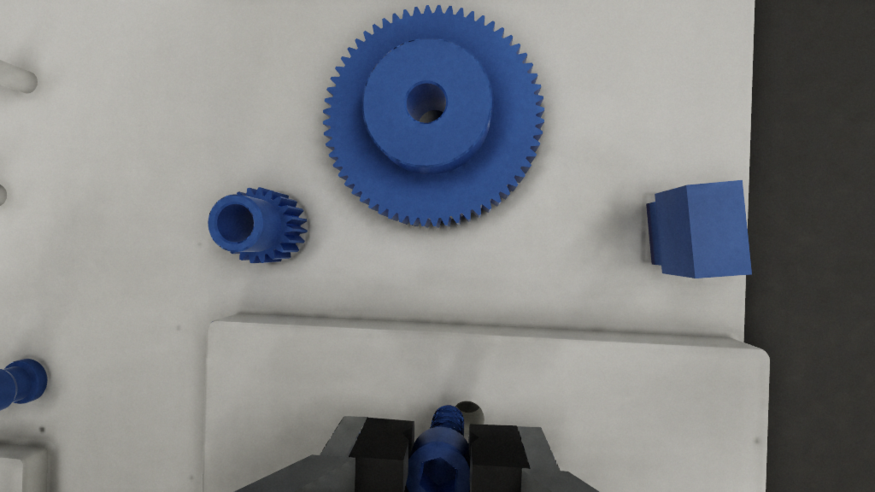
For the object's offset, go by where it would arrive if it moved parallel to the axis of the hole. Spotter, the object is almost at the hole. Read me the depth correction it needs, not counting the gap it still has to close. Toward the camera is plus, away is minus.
-0.6 mm
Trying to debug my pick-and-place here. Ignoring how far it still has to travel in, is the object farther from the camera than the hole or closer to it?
Closer
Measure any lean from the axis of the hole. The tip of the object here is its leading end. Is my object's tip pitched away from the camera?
Yes.
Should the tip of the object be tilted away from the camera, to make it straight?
No
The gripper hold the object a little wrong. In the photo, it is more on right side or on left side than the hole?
Left side
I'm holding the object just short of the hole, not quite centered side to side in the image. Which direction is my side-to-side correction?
Rightward.
